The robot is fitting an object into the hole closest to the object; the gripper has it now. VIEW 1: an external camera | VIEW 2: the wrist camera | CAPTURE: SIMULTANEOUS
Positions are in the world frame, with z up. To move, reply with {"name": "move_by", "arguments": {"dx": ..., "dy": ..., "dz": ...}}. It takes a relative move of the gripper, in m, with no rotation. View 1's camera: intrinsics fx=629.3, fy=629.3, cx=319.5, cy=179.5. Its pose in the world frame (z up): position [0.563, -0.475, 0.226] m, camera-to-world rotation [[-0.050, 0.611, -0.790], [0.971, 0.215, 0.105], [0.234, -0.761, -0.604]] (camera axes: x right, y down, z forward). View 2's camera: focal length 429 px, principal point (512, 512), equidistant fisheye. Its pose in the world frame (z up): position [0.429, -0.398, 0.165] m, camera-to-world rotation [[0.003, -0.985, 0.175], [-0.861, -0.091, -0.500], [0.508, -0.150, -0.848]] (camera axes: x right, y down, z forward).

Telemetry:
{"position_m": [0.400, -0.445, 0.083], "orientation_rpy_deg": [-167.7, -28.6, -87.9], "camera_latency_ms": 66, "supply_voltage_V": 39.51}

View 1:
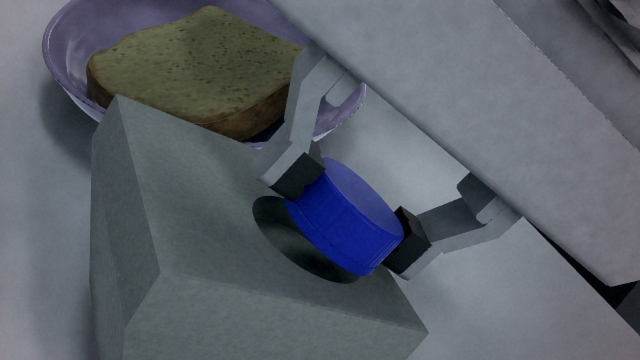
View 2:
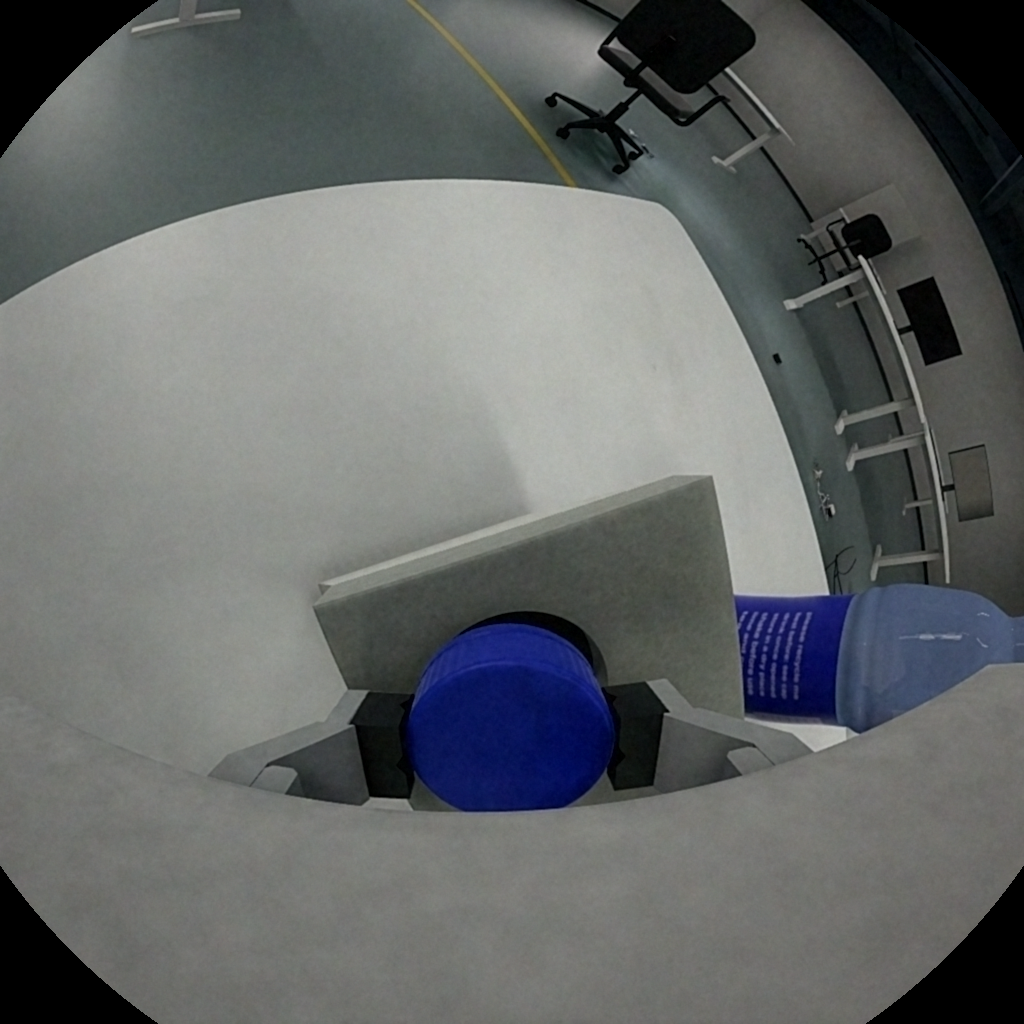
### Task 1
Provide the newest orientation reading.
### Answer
[-167.7, -28.6, -87.9]

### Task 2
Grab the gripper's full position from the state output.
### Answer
[0.400, -0.445, 0.083]

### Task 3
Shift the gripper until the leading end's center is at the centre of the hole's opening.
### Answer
{"name": "move_by", "arguments": {"dx": 0.000, "dy": -0.006, "dz": -0.005}}

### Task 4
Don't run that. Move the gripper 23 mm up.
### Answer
{"name": "move_by", "arguments": {"dx": 0.000, "dy": 0.000, "dz": 0.023}}
